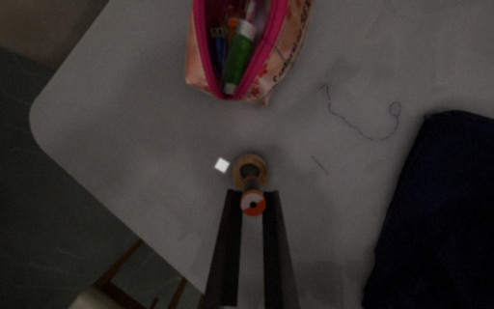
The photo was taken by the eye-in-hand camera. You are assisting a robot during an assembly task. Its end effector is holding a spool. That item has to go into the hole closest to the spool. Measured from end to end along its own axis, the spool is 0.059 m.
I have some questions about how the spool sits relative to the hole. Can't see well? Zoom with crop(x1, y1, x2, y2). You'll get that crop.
crop(200, 130, 300, 230)
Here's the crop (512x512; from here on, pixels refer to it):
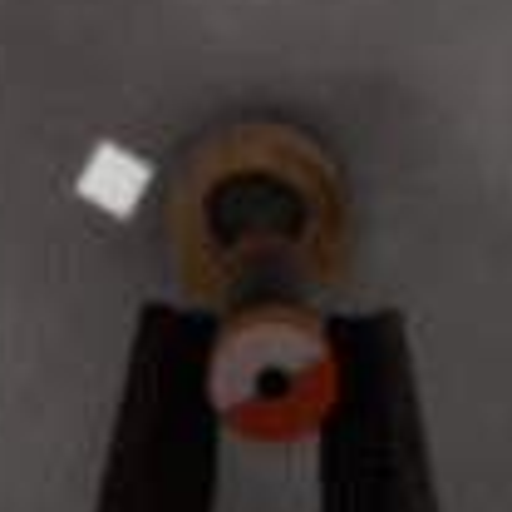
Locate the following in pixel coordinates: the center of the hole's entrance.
(254, 227)
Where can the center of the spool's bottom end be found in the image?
(264, 274)
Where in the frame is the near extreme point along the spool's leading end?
(266, 232)
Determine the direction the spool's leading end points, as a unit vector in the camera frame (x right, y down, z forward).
[0.01, -0.07, 1.00]
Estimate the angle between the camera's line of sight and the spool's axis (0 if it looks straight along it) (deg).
14 degrees
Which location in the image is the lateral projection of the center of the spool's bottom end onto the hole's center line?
(252, 265)
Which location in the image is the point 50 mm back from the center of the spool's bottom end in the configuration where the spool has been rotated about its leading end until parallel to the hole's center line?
(262, 393)
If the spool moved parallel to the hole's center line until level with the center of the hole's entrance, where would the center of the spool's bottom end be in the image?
(265, 236)
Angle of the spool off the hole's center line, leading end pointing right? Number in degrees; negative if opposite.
-1
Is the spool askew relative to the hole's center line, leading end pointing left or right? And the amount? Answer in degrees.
Left, 1 degree
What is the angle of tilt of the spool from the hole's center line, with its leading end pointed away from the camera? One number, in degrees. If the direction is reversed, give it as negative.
6
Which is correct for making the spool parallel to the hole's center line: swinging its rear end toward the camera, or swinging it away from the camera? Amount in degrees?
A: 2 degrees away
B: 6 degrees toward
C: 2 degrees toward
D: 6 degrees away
D
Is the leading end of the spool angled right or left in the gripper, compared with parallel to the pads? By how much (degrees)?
Left, 2 degrees
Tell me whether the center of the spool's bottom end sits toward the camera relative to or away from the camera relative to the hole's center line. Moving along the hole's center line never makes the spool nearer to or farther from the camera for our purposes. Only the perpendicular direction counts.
Away
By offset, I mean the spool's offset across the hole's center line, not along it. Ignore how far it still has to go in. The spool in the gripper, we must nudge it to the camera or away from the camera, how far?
To the camera, 2.0 mm.
